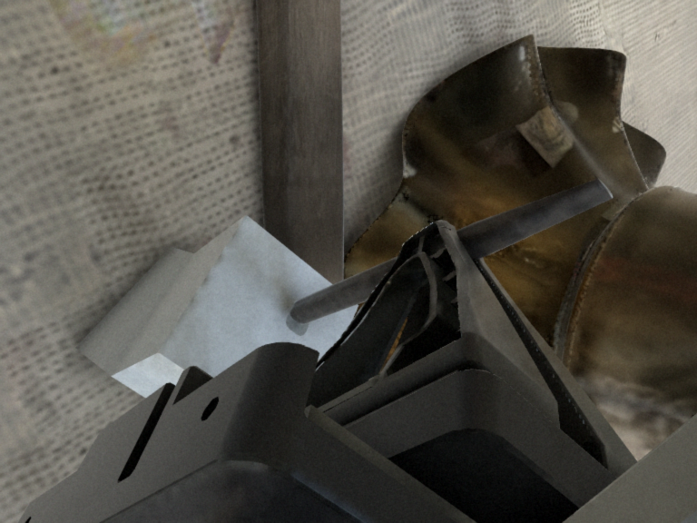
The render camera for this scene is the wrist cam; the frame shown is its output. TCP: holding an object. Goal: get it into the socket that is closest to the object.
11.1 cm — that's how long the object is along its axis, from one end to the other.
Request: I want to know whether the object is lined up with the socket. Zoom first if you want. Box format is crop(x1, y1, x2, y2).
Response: crop(260, 270, 360, 370)
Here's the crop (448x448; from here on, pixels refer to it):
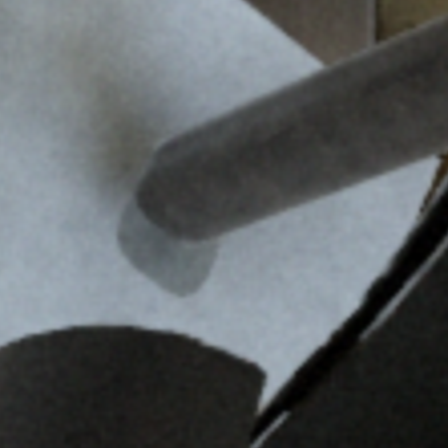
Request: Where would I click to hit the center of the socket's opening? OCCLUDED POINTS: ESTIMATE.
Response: (171, 233)
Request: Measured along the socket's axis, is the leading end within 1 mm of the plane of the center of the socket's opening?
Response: no
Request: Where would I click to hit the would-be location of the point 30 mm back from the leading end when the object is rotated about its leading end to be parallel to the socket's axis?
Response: (413, 90)
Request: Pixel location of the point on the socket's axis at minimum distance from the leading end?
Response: (190, 225)
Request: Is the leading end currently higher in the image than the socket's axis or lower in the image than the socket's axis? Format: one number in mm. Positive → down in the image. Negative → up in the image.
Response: -2.6
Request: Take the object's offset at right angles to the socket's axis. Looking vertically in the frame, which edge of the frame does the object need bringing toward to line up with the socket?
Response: The bottom edge
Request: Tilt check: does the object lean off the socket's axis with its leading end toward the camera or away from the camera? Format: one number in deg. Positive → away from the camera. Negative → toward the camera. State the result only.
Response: 0
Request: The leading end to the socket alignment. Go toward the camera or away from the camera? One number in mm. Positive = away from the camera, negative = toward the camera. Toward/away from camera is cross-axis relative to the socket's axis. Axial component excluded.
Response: 0.3
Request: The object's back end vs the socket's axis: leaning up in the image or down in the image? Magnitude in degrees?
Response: down, 1 degree
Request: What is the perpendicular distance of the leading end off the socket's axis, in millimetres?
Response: 2.6 mm
